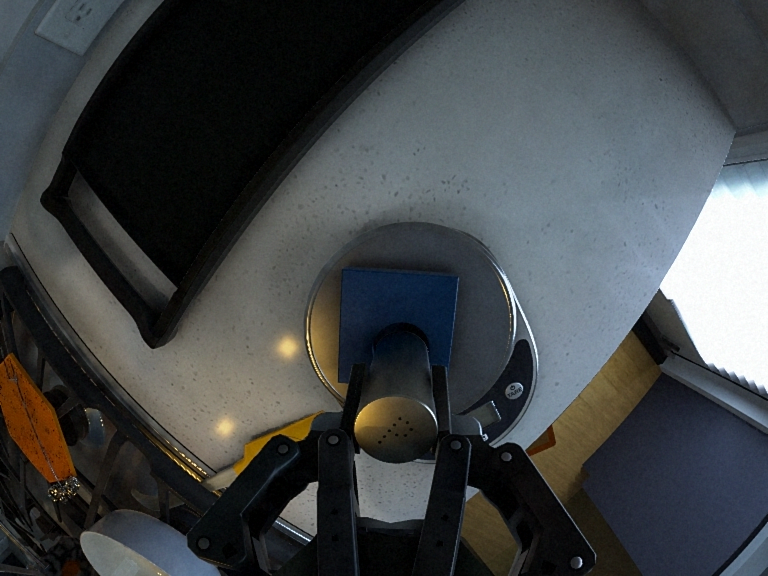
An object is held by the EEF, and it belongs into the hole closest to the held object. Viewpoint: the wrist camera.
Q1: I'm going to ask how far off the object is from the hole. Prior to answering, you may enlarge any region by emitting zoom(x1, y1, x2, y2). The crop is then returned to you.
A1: zoom(310, 310, 510, 510)
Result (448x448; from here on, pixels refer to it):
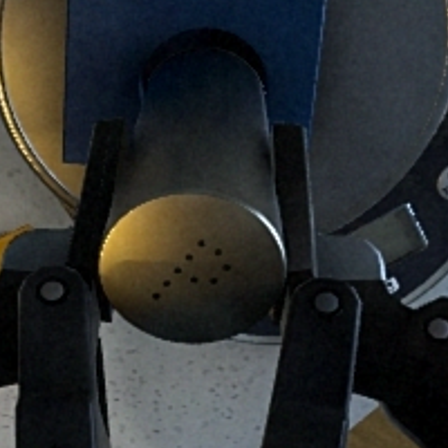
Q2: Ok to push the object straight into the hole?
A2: Not yet. Swing the object's tail end 3.4° to the right, pivoting on its leading end. Shift the object 2.5 mm toward the viewer. Then push it straight in.
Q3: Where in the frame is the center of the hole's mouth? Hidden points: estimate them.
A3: [204, 90]
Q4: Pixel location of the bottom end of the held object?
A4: [204, 104]
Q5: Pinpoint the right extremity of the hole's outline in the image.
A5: [268, 83]
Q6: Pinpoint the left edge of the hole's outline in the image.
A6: [139, 96]
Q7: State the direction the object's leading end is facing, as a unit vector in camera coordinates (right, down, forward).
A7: [0.07, -0.16, 0.98]
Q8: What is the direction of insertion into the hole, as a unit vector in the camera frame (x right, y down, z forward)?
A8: [0.02, -0.15, 0.99]
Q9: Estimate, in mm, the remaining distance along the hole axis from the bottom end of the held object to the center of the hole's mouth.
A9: 4.5 mm
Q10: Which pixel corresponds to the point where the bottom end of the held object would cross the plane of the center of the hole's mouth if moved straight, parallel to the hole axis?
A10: [203, 98]
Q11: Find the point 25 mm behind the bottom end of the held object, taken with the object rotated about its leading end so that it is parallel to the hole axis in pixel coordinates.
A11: [208, 141]
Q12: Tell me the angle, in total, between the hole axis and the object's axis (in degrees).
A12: 3.4
